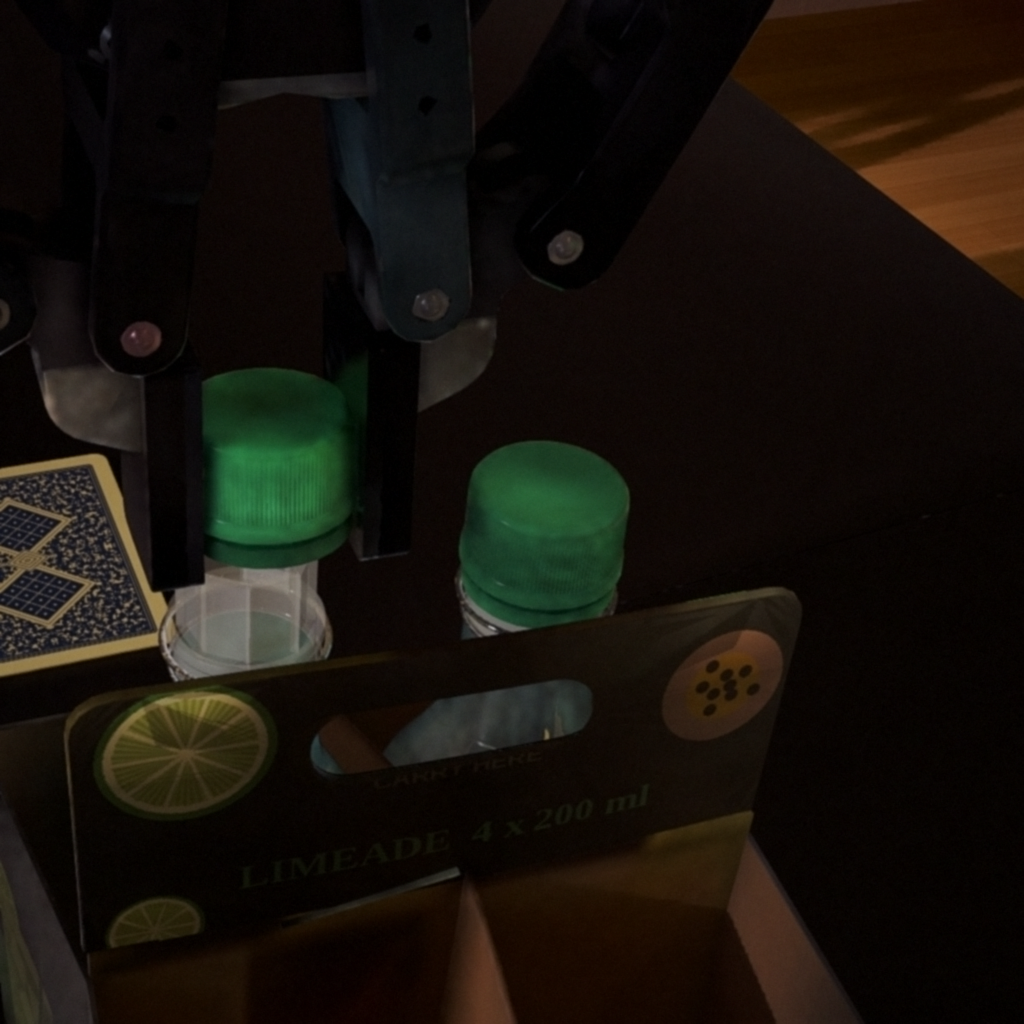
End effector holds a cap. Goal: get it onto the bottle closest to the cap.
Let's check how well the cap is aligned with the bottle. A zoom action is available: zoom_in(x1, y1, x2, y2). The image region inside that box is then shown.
zoom_in(150, 370, 460, 680)
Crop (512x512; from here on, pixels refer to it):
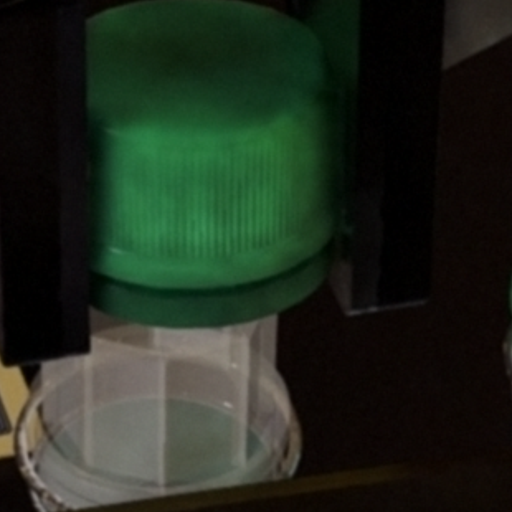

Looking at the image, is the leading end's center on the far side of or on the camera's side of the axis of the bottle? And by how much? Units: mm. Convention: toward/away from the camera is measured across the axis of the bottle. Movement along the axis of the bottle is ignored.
0.8 mm to the camera's side

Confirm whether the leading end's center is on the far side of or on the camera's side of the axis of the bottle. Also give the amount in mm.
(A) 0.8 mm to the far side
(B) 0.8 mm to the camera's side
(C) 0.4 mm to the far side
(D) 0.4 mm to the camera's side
B

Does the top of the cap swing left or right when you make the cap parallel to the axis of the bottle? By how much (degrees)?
2° right

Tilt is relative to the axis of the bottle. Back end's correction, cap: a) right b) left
a

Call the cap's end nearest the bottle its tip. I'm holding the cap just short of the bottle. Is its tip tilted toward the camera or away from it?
Toward the camera.

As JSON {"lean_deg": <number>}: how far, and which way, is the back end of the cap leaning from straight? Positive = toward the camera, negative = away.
{"lean_deg": -5}
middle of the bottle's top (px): (160, 287)
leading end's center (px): (194, 250)
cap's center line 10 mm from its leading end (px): (192, 152)
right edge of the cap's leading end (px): (336, 248)
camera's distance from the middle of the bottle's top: 27.1 cm
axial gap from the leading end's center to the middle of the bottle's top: 5.0 mm
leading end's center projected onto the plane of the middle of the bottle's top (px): (193, 294)
